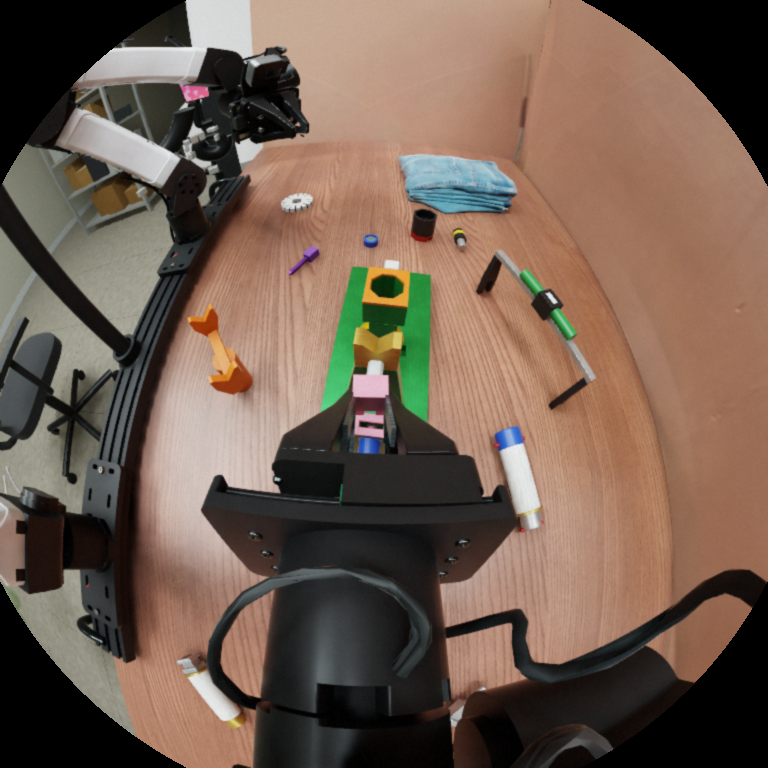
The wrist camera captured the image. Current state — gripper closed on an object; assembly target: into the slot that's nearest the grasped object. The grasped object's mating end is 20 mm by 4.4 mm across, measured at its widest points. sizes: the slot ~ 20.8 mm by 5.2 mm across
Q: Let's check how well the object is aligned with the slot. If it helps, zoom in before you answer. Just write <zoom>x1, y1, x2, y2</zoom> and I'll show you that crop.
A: <zoom>320, 370, 420, 470</zoom>
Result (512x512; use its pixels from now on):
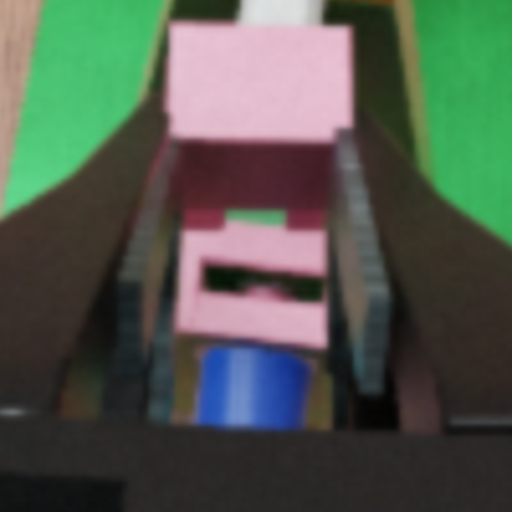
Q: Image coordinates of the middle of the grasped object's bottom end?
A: [254, 222]
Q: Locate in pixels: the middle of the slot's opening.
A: [263, 281]
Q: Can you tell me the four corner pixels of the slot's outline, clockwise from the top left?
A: [203, 258], [327, 273], [324, 304], [199, 290]
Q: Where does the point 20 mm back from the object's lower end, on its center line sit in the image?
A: [256, 166]
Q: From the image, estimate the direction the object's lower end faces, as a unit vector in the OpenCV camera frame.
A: [-0.06, 0.43, 0.90]
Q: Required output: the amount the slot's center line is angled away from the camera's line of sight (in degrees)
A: 18°
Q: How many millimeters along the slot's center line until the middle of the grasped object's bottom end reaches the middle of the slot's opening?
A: Hard to tell at this size: about 44 to 70 mm. A closer look would settle it.
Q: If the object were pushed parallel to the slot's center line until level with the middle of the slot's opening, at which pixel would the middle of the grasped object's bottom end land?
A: [252, 320]
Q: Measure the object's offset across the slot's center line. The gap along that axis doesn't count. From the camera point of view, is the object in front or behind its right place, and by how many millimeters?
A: In front, 6.8 mm
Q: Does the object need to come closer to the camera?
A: No.
